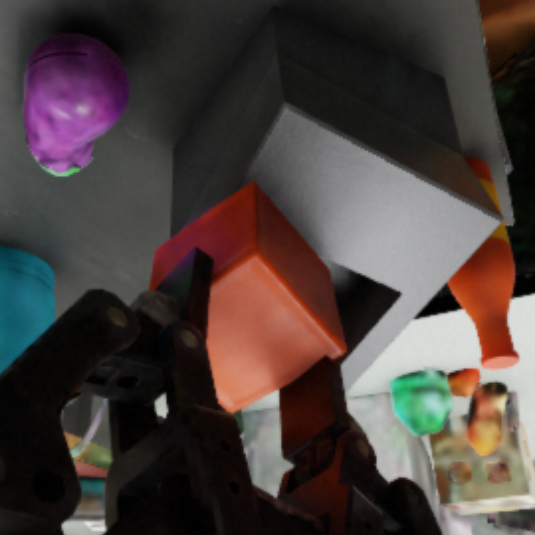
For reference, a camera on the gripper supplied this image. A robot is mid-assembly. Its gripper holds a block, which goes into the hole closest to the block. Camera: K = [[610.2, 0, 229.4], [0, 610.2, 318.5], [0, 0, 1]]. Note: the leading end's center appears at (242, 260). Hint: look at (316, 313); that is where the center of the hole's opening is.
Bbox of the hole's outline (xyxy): [234, 243, 403, 372]
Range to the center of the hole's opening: 24.0 cm
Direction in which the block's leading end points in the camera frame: [0.02, -0.63, 0.78]
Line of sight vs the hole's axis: 39 degrees
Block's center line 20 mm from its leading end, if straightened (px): (243, 293)
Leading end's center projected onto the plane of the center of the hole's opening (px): (242, 259)
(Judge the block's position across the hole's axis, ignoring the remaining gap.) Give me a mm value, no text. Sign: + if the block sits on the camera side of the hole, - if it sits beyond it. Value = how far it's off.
28.4
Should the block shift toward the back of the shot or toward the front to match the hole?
Toward the back
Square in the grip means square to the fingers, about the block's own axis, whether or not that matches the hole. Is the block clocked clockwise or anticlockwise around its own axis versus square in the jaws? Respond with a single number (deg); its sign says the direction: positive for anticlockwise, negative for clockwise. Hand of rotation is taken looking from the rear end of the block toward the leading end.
-12
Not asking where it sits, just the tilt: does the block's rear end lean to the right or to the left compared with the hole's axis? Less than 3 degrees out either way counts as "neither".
neither
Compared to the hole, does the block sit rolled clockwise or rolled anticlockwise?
Clockwise
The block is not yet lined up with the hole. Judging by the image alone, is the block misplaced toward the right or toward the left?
Toward the left
